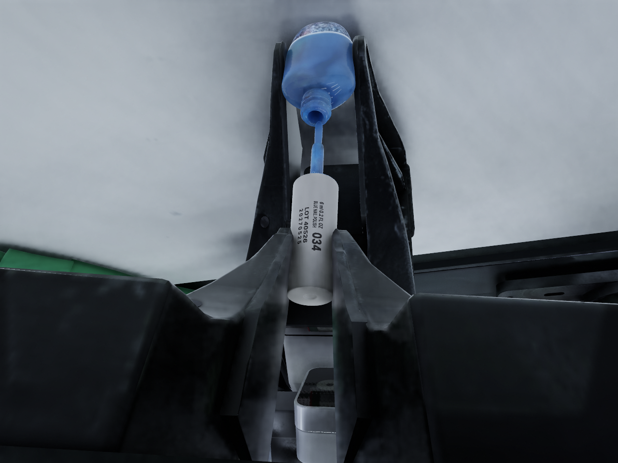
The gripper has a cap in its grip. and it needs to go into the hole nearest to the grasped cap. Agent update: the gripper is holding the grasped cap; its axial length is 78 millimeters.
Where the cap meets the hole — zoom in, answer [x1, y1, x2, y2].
[270, 80, 370, 180]
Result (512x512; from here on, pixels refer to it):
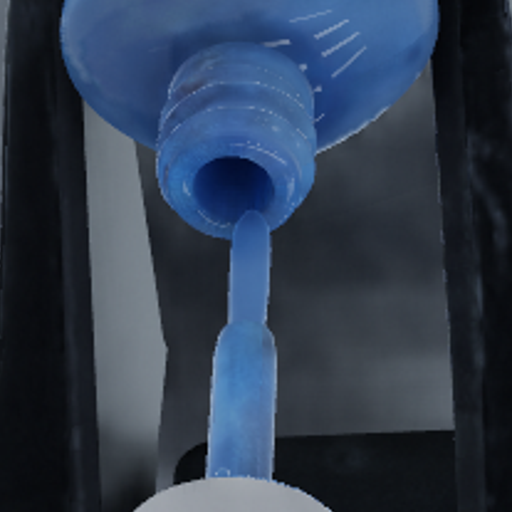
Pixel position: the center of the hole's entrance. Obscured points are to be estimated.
(233, 189)
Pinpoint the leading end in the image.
(252, 216)
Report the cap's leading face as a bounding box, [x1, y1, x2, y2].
[235, 203, 269, 229]
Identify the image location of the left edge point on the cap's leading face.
(235, 215)
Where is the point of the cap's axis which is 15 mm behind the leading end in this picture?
(245, 353)
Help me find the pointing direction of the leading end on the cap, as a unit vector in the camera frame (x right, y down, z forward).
[0.05, -0.84, 0.54]
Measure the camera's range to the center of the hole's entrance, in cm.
17.9 cm
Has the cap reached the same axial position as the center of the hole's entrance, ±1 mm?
Yes
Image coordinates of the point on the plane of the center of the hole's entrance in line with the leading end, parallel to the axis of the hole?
(252, 214)
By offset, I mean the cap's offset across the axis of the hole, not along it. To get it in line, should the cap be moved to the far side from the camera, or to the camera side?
To the camera side, 2 mm.
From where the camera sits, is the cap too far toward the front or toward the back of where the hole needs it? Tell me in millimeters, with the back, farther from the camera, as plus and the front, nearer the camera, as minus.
+2 mm
